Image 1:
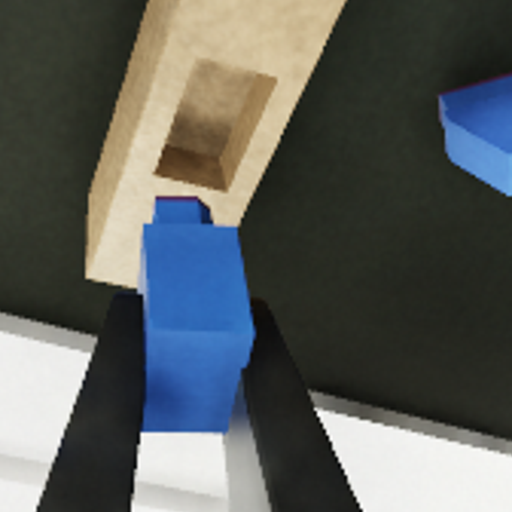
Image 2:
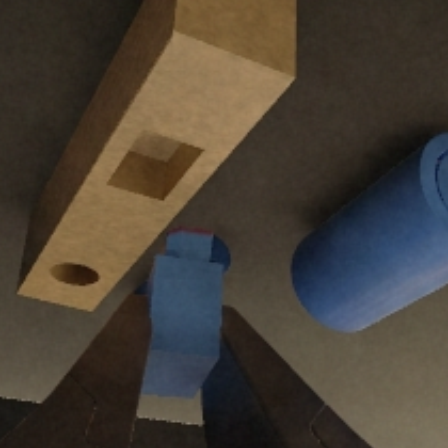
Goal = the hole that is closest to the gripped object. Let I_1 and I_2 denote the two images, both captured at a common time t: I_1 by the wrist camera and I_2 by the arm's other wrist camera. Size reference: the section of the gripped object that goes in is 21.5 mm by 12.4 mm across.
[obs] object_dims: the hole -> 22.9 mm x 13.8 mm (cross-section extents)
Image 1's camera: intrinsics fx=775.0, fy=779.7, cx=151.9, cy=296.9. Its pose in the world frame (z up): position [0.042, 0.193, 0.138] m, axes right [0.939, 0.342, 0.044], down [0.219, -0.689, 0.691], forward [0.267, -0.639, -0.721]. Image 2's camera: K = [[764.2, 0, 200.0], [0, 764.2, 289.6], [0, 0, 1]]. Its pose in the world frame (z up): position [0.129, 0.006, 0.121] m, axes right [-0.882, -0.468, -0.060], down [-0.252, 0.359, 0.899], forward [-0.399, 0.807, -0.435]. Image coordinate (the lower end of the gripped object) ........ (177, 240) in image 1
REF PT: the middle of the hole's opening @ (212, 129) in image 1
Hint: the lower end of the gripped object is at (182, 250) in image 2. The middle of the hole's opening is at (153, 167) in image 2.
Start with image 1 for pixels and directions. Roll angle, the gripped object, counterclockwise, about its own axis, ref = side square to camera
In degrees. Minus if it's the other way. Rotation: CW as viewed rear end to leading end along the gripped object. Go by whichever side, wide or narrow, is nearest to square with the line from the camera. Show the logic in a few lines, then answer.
Across its leading end, its midline runs from (149, 239) to (205, 240)
Square to the camera, that would run from (149, 243) to (205, 237)
So it's rolled about 9° clockwise
Answer: -9

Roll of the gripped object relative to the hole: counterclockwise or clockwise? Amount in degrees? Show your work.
Across its leading end, its midline runs from (149, 239) to (205, 240)
Matched to the hole, that would run from (150, 234) to (203, 245)
So it's rolled about 13° counterclockwise
Answer: 13 degrees counterclockwise

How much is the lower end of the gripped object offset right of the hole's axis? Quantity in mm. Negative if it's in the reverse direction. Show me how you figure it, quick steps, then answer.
Leading end at (177, 240), hole at (212, 129)
Gap along the axis ≈ 22.0 mm
Pushed straight in, it lands at (168, 156)
Its miss has a component of 47.7 px left
Scale that way ≈ 6.0 px/mm
Offset = 47.7 / 6.0 = 8.0 mm
Answer: -8.0

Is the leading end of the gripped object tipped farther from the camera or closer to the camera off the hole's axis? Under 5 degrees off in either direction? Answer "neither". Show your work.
Leading end at (177, 240)
20 mm back along its center line: (187, 344)
If it were straight, that would be at (187, 338)
The difference has a component of 5.7 px farther from the camera
At about 5.23 px/mm, that's 5.7 / 5.23 = 1.1 mm
Its rear end leans asin(1.1 / 20) = 3° that way, so its leading end points closer to the camera
Answer: neither

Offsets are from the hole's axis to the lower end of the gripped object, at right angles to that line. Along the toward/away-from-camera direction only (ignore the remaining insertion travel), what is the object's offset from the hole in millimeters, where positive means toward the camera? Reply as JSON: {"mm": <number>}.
{"mm": -3.9}

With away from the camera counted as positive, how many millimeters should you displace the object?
-3.9 mm

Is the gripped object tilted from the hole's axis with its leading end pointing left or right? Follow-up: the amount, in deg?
1 degree right
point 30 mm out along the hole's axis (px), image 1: (234, 247)
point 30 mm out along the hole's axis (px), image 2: (140, 293)
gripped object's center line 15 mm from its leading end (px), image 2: (177, 318)
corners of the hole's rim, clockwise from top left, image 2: (142, 128), (205, 149), (162, 201), (105, 184)
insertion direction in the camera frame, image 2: [0.06, -0.90, 0.43]
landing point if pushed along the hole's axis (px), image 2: (189, 158)
